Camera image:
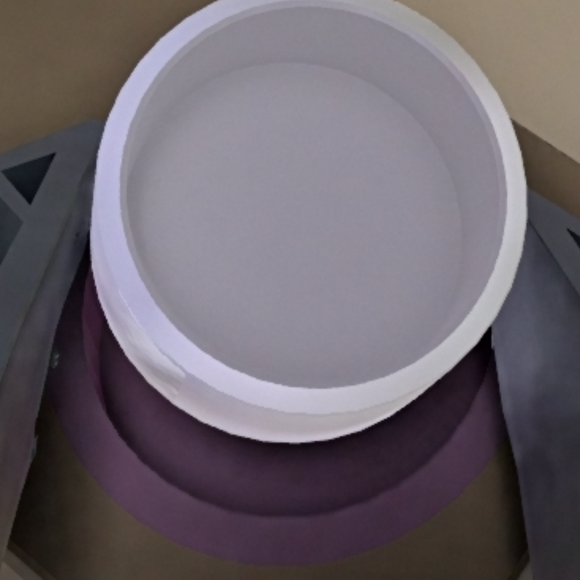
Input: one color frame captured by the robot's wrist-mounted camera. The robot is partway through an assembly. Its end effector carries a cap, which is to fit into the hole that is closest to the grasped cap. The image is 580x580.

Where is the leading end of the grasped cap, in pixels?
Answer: [289, 235]

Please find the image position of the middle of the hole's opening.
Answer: [289, 299]

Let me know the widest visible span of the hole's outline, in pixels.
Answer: 417 px

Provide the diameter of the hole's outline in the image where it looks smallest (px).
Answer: 402 px

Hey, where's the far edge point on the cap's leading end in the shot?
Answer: [266, 47]

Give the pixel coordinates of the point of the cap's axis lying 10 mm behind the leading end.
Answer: [307, 200]

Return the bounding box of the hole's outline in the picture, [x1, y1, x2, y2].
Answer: [83, 109, 496, 517]

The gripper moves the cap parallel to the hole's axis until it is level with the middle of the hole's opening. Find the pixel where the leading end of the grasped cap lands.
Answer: [293, 268]

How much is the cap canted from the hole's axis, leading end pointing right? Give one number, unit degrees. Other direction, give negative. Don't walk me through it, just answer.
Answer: -9

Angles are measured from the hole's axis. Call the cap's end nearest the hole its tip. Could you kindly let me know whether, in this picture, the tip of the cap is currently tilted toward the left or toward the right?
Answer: The tip is tilted toward the left.

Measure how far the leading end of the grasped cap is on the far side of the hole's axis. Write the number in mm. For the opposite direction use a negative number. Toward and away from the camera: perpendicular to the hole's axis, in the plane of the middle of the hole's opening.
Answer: 2

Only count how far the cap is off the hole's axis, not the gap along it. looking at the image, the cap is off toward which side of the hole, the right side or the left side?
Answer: the right side

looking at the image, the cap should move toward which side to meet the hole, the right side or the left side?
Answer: the left side

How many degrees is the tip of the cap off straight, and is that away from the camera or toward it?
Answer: 10°, away from the camera

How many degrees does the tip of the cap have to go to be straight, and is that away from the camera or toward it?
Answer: 10°, toward the camera
